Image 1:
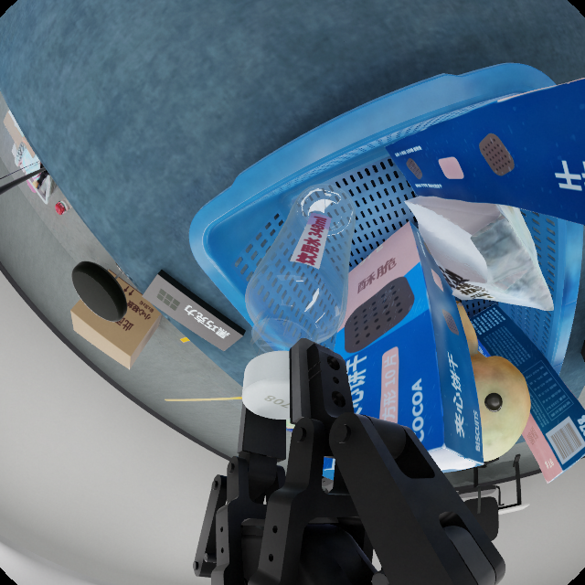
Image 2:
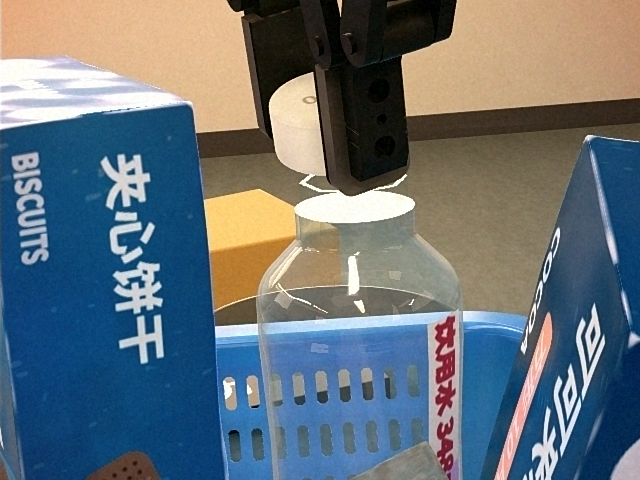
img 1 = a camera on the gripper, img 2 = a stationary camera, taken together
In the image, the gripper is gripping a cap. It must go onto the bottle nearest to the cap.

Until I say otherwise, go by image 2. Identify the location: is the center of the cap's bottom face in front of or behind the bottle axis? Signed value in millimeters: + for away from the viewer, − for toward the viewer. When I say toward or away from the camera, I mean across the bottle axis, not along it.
-3.8
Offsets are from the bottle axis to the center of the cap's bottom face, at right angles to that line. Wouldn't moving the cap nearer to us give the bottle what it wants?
No
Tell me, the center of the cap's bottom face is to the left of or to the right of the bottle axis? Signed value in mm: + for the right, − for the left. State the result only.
-3.1
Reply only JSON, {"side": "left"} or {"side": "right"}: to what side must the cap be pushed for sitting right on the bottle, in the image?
{"side": "right"}
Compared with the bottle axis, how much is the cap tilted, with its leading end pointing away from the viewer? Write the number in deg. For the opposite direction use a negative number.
14.4
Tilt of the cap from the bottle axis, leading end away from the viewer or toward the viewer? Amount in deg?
Away, 14.4 degrees
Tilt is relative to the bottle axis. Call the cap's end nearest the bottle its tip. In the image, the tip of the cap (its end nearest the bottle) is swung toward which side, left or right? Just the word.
right
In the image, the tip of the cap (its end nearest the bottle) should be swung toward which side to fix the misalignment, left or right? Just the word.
left
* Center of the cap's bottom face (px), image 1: (283, 373)
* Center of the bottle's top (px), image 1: (278, 353)
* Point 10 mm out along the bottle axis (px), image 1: (273, 369)
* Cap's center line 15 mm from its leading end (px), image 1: (283, 400)
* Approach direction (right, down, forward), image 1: [0.23, -0.65, 0.73]
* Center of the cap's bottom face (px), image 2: (340, 146)
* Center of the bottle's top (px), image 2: (353, 179)
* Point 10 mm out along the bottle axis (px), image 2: (351, 144)
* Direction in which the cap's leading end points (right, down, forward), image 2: [0.12, 0.86, 0.50]
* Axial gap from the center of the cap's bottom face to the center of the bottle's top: 10.2 mm
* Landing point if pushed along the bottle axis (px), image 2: (342, 182)
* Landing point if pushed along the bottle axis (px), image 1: (288, 356)
